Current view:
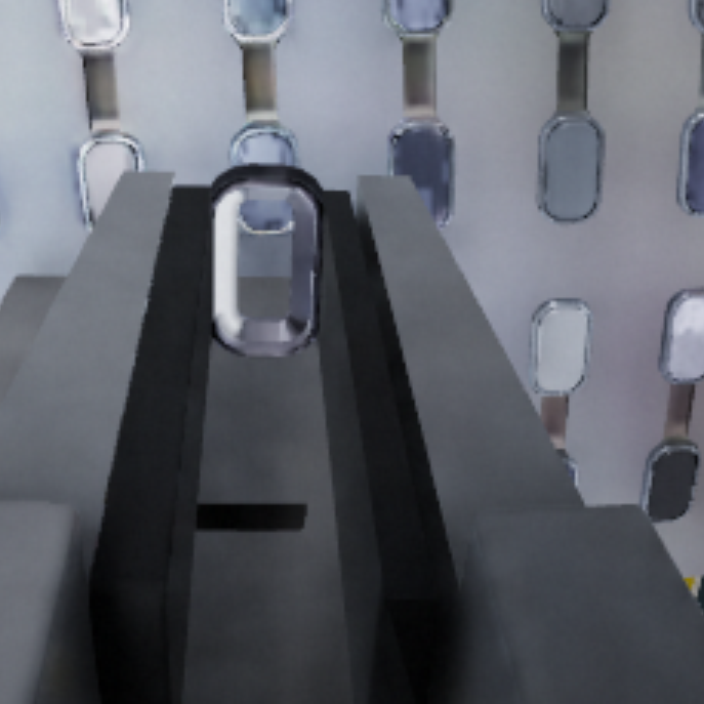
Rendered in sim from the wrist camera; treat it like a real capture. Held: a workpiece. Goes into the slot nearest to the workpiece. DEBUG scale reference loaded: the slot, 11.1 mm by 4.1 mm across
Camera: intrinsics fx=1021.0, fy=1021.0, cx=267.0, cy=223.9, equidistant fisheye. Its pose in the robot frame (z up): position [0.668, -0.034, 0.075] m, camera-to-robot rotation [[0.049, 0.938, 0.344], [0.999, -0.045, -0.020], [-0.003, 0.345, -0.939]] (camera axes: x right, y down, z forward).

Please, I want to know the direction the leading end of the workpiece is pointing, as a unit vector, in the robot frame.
[1.00, -0.07, -0.04]
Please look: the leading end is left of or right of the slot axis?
right
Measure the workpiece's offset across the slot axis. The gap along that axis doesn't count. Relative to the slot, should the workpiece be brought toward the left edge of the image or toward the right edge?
It should be brought toward the left edge.
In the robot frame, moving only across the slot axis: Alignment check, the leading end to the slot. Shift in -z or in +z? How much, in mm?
0.0 mm
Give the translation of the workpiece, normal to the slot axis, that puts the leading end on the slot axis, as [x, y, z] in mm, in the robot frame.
[-0.1, -1.6, 0.0]
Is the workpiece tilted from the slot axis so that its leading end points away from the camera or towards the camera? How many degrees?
2 degrees away
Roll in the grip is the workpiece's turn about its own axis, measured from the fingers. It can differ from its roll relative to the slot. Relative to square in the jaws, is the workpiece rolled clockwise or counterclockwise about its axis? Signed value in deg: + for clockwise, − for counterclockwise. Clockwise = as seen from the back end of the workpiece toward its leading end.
1
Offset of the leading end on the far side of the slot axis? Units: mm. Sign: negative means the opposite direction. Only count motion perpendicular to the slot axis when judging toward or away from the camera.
0.0
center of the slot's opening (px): [244, 516]
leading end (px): [262, 354]
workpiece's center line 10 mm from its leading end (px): [265, 240]
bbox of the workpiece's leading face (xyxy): [213, 345, 312, 363]
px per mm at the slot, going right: 11.3
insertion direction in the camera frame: [0.00, 0.94, 0.34]
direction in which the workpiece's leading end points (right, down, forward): [-0.02, 0.92, 0.38]
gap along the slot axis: 16.4 mm
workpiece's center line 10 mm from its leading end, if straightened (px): [262, 238]
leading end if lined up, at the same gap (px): [242, 354]
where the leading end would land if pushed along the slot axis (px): [262, 517]
